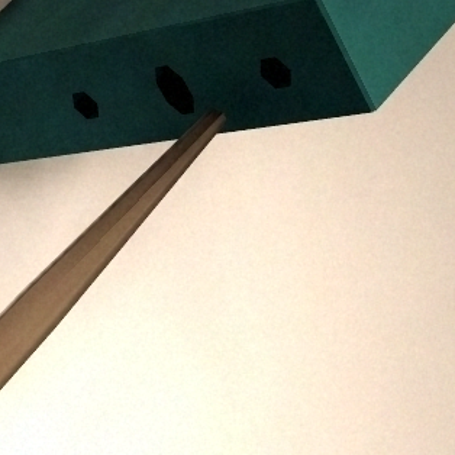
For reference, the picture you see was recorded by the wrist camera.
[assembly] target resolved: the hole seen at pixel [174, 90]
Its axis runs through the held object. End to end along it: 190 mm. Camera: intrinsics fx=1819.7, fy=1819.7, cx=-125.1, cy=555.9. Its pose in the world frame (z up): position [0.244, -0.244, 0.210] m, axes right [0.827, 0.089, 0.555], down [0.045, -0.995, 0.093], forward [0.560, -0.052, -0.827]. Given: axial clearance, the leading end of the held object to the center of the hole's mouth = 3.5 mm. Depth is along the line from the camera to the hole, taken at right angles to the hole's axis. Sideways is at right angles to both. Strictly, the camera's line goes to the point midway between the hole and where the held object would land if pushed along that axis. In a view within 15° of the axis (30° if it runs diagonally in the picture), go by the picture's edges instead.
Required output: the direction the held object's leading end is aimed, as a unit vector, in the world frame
[0.69, 0.72, -0.02]
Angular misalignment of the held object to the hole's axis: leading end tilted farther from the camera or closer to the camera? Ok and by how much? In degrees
farther, 1 degree
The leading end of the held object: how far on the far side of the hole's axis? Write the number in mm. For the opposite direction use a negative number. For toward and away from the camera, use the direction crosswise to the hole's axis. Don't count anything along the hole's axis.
-6
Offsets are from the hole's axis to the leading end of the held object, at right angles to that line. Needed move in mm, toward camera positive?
-6 mm
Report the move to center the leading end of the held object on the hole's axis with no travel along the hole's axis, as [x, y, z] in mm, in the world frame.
[-1.8, 1.7, -8.2]
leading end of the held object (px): (216, 117)
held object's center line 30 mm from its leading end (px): (65, 281)
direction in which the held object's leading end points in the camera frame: [0.62, -0.69, 0.37]
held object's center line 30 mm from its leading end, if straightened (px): (61, 281)
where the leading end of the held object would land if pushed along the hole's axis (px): (233, 99)
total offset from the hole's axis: 9 mm
